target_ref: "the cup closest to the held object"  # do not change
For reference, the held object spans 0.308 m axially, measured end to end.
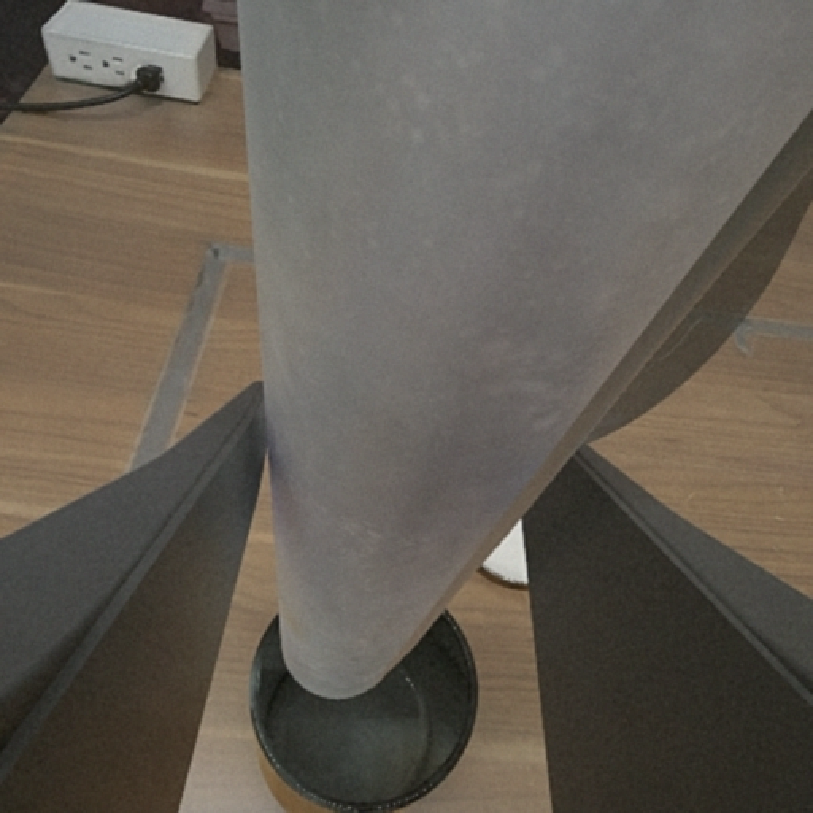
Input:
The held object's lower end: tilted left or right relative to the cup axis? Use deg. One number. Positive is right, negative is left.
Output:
-2
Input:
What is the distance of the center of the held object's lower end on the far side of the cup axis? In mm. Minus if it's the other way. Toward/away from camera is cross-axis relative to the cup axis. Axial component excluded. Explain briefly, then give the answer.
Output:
Lower end at [339, 637], cup at [366, 680]
Gap along the axis ≈ 8.8 mm
Pushed straight in, it lands at [338, 643]
Its miss has a component of 26.0 px to the far side
Scale that way ≈ 2.56 px/mm
Offset = 26.0 / 2.56 = 10.2 mm
Answer: 10.2
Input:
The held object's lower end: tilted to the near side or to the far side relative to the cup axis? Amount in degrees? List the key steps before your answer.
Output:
If it were straight, the held object would be seen about 17° from end-on
It's seen about 11° from end-on
Its top leans 17 - 11 = 6° to the near side, so its lower end points to the far side
Answer: Far side, 6°
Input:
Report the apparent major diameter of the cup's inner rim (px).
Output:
226 px
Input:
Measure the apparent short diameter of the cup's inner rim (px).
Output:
212 px
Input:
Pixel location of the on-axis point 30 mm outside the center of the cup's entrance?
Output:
[375, 659]
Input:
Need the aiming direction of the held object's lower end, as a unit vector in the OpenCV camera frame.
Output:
[-0.15, 0.50, 0.86]
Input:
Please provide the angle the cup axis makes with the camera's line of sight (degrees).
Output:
15°
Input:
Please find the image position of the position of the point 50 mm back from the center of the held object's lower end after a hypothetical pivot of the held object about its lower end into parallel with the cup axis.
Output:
[349, 591]
